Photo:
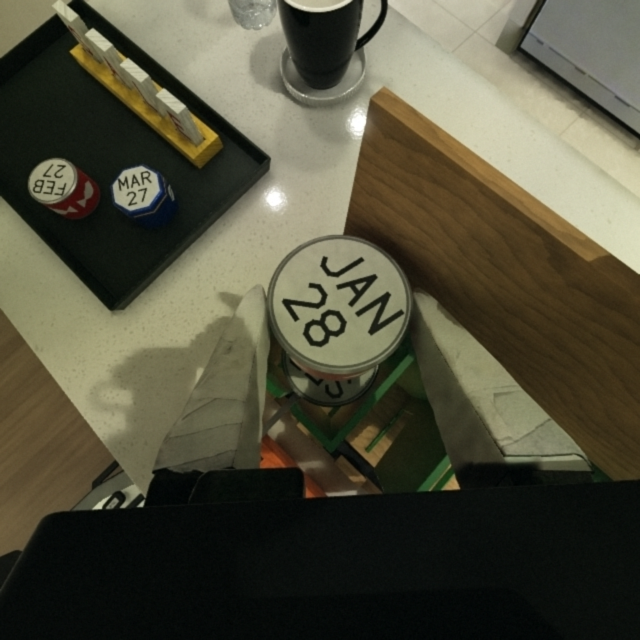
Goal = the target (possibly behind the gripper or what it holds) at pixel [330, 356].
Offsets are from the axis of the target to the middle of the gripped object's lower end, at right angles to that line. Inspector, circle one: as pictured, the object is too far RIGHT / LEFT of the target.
Right

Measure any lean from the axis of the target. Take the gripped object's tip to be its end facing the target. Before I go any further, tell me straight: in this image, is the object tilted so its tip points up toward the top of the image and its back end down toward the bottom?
No

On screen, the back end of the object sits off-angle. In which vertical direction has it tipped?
Up

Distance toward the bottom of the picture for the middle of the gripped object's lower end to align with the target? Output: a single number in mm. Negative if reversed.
14.2

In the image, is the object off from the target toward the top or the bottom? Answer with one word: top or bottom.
top

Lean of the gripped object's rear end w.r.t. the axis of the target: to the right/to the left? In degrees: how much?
Right, 1°

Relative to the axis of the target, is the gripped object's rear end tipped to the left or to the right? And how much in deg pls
Right, 1°

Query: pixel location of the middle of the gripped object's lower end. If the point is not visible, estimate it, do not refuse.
(336, 323)

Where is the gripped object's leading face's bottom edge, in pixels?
(336, 381)

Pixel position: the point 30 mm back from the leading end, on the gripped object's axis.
(338, 304)

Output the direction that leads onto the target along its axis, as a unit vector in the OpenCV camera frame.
[0.03, 0.17, 0.98]

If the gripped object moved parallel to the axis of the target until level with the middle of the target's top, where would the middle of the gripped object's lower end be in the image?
(335, 329)

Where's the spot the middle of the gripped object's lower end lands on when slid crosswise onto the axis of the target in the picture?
(330, 353)
